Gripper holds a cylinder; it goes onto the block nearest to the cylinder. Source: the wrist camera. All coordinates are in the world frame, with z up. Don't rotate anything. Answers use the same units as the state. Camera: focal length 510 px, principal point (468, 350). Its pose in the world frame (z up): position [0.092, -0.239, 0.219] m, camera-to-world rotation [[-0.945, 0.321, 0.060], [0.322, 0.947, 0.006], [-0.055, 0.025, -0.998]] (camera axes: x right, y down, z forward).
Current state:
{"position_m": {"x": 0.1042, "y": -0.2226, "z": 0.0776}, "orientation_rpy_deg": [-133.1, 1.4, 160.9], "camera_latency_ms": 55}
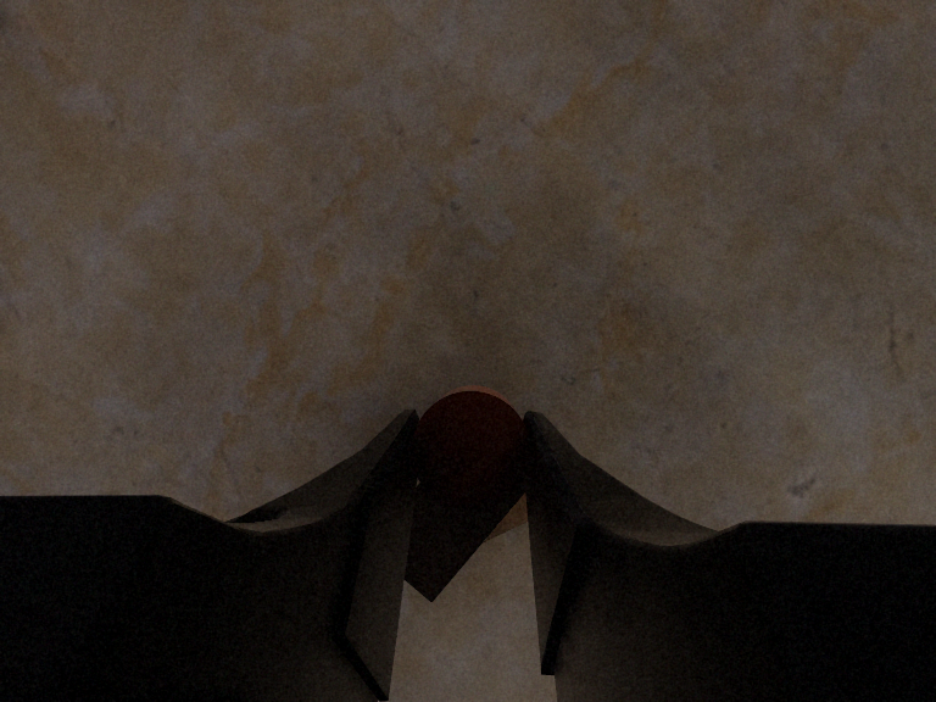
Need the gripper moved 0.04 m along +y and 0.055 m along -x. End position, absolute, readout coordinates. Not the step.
{"x": 0.0492, "y": -0.1826, "z": 0.0776}
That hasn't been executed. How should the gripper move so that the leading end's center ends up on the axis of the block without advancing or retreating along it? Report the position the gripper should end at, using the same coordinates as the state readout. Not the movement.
{"x": 0.1213, "y": -0.1964, "z": 0.0776}
